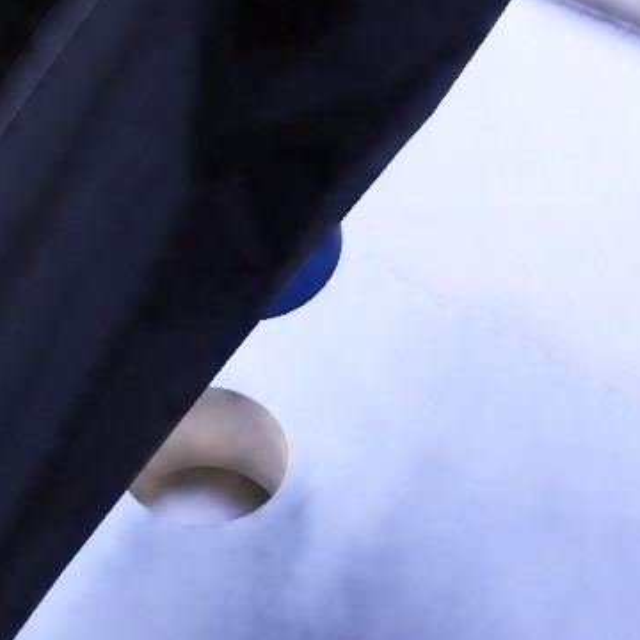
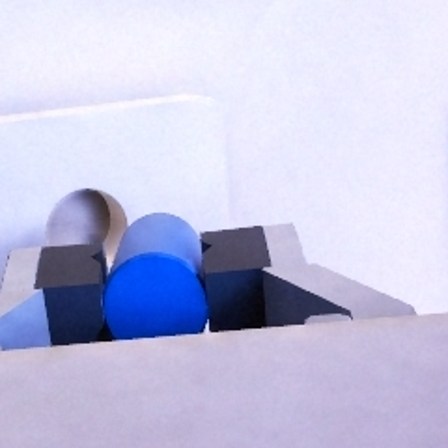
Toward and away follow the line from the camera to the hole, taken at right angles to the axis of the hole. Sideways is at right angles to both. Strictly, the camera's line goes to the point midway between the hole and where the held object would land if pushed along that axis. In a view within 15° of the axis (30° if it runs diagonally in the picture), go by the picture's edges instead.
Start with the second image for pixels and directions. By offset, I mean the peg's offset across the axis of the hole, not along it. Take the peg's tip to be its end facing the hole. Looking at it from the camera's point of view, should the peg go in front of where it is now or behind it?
front
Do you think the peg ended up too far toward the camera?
No
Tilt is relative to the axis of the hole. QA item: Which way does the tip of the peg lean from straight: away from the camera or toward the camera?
The tip leans 17° away from the camera.
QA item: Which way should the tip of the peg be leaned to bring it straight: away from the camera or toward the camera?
The tip should be leaned 17° toward the camera.
